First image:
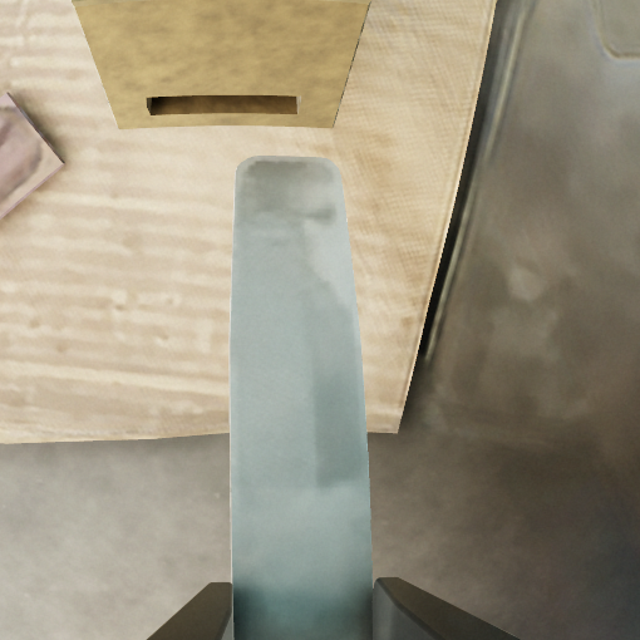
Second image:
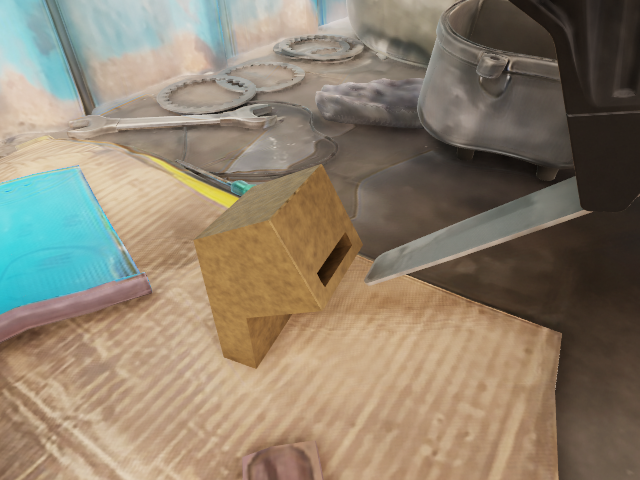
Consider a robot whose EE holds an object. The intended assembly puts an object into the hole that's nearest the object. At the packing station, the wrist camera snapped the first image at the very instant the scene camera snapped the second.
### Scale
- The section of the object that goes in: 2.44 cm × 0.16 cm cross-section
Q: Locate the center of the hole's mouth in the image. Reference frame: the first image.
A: (223, 104)

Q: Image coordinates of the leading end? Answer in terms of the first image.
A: (288, 157)

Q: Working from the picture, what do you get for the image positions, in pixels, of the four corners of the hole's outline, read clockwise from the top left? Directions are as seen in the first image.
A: (144, 97), (302, 96), (298, 114), (149, 115)

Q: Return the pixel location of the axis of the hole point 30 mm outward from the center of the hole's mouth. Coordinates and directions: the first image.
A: (222, 242)

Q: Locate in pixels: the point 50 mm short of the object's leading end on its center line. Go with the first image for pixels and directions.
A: (299, 366)

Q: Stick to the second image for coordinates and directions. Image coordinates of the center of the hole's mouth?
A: (335, 258)

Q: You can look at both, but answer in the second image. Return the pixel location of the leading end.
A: (370, 270)

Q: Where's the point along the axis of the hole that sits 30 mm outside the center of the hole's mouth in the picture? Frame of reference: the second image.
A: (400, 246)

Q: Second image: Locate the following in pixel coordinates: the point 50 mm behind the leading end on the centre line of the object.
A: (472, 233)

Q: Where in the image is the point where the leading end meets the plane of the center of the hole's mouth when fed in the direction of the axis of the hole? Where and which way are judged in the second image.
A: (364, 271)

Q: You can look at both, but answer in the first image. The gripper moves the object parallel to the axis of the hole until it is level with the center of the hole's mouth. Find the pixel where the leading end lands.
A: (288, 146)

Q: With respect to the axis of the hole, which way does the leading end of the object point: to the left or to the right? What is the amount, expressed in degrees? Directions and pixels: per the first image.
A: left, 1 degree

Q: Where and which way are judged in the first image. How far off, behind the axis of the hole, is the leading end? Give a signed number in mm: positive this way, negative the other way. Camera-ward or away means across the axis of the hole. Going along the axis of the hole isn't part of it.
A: +18.3

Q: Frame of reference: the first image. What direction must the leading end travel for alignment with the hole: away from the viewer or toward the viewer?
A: toward

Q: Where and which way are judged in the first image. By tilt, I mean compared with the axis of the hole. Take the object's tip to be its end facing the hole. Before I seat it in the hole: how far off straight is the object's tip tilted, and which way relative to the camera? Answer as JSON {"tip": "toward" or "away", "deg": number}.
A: {"tip": "away", "deg": 11}

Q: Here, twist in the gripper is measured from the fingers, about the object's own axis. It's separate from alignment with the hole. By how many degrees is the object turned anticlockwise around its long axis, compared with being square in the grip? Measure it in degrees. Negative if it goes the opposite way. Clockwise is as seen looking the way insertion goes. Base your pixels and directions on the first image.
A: -1
